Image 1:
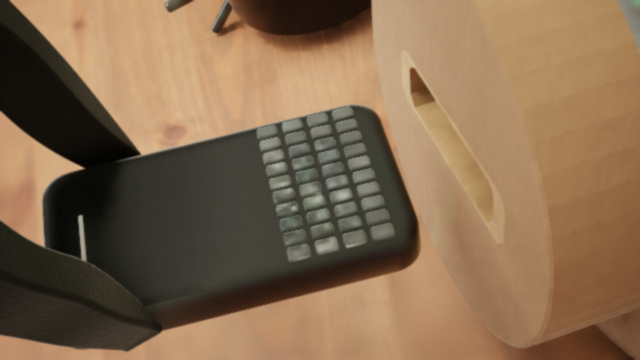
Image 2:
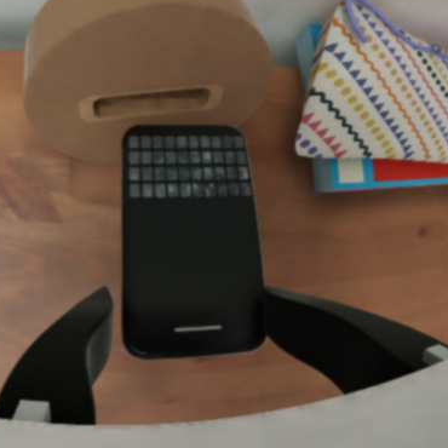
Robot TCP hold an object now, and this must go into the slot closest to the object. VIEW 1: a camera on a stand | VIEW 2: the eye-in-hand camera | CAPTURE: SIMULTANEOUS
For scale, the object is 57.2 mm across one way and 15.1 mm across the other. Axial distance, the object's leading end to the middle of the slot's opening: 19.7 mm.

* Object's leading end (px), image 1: (400, 177)
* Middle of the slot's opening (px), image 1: (449, 141)
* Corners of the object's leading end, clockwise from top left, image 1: (376, 104), (422, 226), (425, 255), (380, 134)
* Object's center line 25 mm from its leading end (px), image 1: (313, 198)
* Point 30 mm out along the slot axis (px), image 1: (353, 171)
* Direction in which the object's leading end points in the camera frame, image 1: [0.97, -0.24, 0.05]
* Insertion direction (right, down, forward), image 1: [0.94, -0.29, 0.17]
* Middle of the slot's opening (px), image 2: (152, 103)
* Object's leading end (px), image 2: (182, 129)
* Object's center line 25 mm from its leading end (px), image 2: (186, 178)
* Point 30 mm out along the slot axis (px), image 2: (163, 155)
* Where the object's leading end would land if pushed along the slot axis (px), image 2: (174, 96)
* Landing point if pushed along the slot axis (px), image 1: (464, 156)

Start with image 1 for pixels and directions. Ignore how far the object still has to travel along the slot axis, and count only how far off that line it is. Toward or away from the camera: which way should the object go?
Away from the camera

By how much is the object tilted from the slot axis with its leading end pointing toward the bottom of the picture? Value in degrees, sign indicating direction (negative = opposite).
4

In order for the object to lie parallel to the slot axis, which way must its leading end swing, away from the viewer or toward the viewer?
Away

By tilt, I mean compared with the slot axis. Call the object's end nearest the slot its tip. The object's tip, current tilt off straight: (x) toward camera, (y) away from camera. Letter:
x
